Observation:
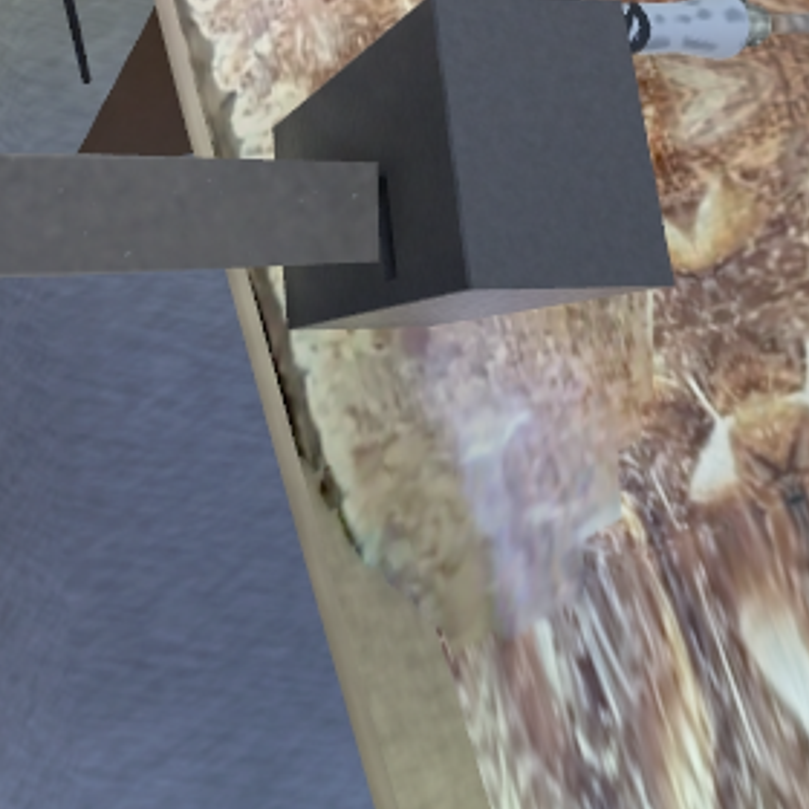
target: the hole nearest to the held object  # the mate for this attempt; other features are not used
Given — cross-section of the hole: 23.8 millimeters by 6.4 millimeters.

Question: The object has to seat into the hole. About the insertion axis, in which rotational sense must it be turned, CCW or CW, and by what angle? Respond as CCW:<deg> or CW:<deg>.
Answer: CCW:11.6
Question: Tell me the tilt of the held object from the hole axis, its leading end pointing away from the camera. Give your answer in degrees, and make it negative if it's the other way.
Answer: -0.3
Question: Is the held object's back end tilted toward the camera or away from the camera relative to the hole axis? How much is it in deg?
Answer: 0.3° away
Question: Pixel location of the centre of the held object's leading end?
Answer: [373, 211]
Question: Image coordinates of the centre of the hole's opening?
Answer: [385, 226]
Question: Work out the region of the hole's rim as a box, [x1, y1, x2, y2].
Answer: [374, 170, 397, 282]
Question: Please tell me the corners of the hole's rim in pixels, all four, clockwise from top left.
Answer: [374, 176], [385, 170], [397, 278], [385, 282]
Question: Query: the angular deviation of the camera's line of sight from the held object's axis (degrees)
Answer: 66.4
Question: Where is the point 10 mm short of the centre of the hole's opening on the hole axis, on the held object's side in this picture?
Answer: [343, 226]
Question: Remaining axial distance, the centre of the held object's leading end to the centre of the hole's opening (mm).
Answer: 3.1 mm
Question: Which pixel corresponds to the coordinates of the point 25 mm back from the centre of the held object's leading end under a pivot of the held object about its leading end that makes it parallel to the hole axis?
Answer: [265, 211]
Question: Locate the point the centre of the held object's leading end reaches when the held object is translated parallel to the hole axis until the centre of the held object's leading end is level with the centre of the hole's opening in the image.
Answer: [386, 211]
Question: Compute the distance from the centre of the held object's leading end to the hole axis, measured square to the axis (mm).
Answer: 3.3
